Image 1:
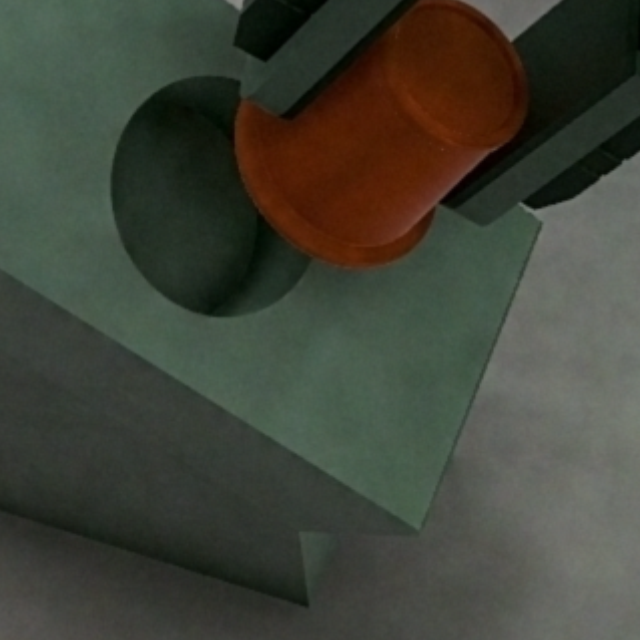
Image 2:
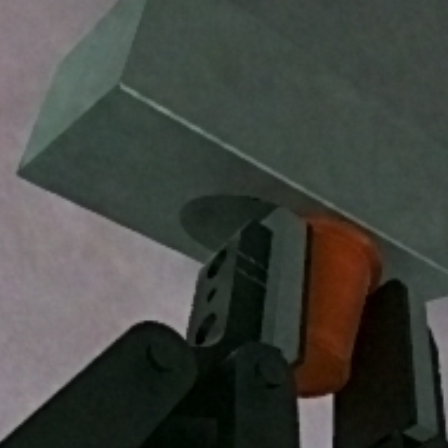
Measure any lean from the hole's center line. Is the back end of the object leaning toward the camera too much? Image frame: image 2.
Yes

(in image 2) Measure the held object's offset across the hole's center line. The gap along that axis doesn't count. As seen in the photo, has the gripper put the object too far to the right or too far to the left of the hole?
It has put it too far to the right.

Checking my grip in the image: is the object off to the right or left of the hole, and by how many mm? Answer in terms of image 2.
Right, 15 mm

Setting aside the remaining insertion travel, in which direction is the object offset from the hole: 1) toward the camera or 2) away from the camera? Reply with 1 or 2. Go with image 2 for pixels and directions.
1

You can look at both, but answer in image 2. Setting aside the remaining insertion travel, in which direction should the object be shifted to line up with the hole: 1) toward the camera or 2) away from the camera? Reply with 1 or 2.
2
